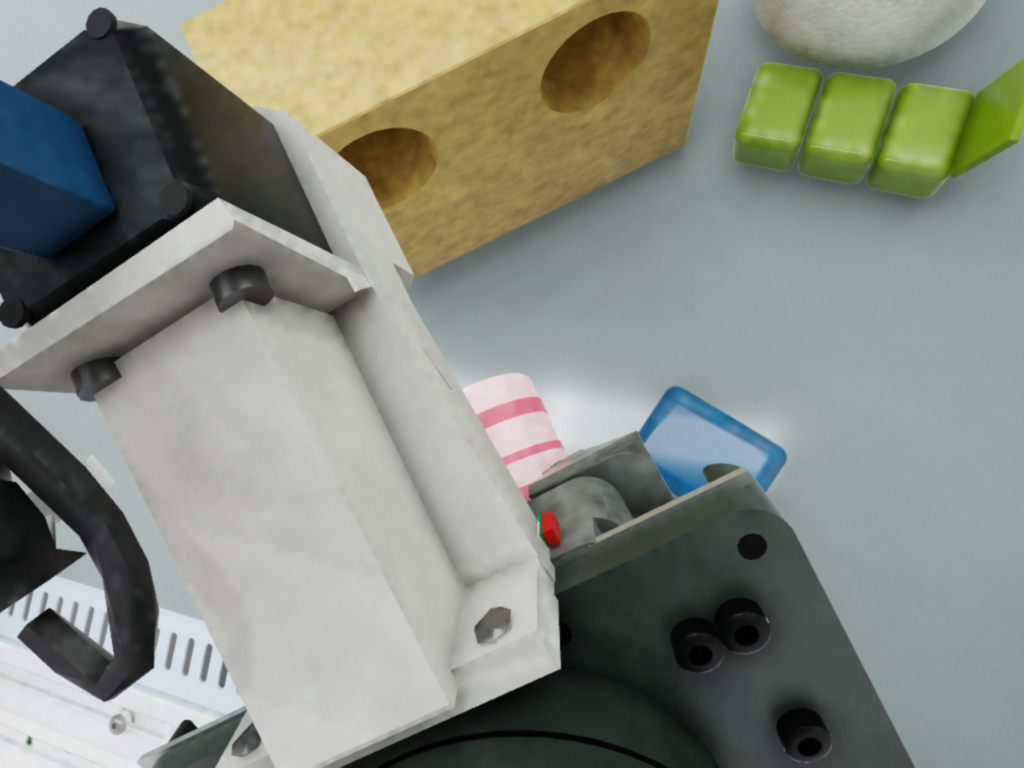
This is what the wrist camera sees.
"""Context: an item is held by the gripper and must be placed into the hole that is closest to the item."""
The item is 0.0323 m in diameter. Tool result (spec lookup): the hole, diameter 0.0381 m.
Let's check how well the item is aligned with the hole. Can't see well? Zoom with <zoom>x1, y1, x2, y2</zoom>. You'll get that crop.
<zoom>30, 110, 570, 650</zoom>
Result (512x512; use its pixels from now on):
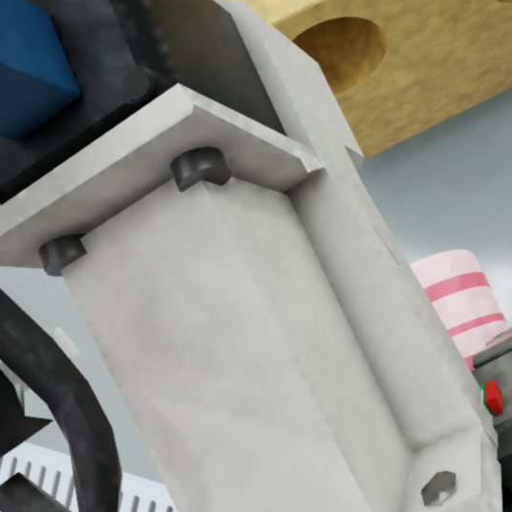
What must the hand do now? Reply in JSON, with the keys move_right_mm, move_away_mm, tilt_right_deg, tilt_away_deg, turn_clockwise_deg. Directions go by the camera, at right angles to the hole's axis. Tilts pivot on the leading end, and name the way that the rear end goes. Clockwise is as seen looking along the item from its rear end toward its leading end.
{"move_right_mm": 1.7, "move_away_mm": -1.7, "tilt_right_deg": 1, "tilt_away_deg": 1, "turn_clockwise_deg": 0}
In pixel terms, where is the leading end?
[424, 271]
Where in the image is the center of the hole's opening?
[333, 59]
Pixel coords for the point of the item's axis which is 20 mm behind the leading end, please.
[450, 331]
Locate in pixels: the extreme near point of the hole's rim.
[317, 23]
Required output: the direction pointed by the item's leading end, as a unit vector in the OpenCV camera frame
[-0.40, -0.88, 0.26]
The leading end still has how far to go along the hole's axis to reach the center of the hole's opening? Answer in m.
0.0788 m
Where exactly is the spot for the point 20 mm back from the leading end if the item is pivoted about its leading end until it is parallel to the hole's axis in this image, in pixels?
[451, 331]
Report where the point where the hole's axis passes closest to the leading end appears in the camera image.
[429, 267]
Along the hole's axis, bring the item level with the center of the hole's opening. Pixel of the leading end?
[330, 64]
